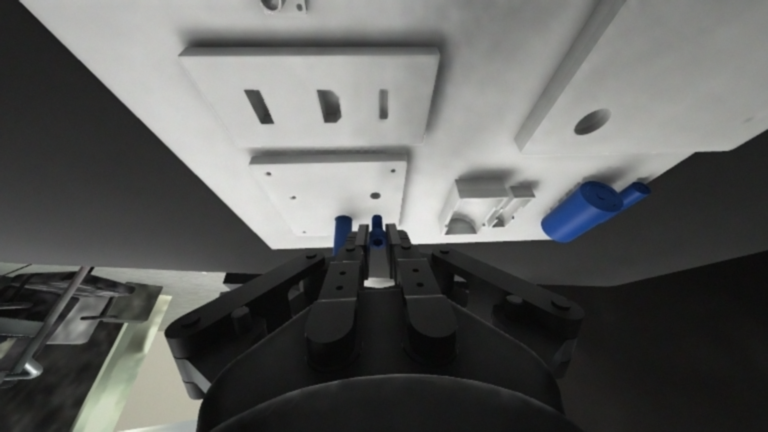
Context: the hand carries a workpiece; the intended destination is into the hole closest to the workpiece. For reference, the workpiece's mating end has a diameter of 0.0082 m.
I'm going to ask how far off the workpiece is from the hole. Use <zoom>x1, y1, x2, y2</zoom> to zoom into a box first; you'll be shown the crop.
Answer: <zoom>340, 170, 440, 270</zoom>
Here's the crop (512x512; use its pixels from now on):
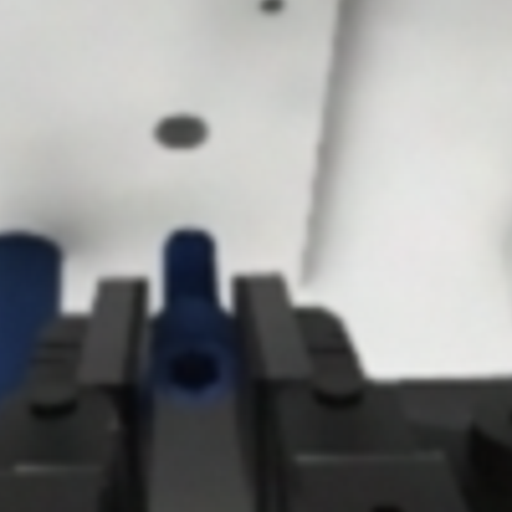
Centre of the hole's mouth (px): [182, 132]
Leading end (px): [189, 247]
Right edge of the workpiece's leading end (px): [216, 246]
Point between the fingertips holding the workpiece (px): [193, 362]
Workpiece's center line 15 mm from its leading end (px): [191, 308]
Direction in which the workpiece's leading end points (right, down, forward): [-0.05, -0.58, 0.81]
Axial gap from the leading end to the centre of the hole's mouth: 0.022 m
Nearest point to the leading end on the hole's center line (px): [185, 248]
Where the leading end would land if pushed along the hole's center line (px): [185, 132]

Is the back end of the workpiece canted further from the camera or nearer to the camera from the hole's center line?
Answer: Nearer

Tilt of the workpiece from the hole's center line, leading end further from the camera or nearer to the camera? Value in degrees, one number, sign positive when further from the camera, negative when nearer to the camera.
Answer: +23

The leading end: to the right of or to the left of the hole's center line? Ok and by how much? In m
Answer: Right, 0.001 m
